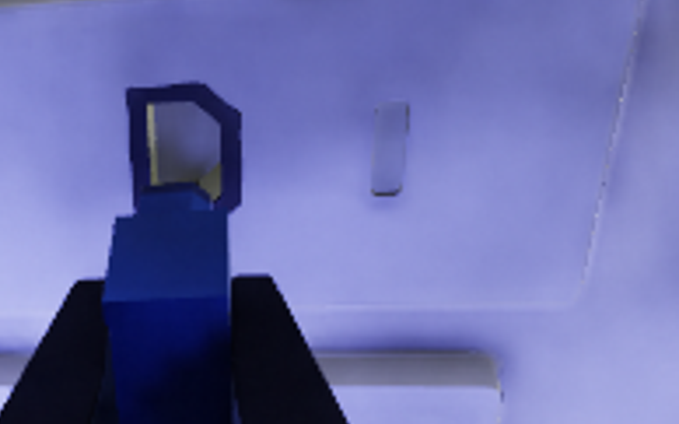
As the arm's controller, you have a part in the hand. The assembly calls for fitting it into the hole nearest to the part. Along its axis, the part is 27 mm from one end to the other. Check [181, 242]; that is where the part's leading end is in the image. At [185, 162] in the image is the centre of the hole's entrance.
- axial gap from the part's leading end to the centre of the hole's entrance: 26.3 mm
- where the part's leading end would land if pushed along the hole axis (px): [189, 144]
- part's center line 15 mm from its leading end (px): [176, 315]
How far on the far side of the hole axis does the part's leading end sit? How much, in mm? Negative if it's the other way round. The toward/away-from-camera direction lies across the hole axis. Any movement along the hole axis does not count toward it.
-2.9
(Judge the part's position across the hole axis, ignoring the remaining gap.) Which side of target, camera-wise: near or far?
Near.
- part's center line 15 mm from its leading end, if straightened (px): [175, 314]
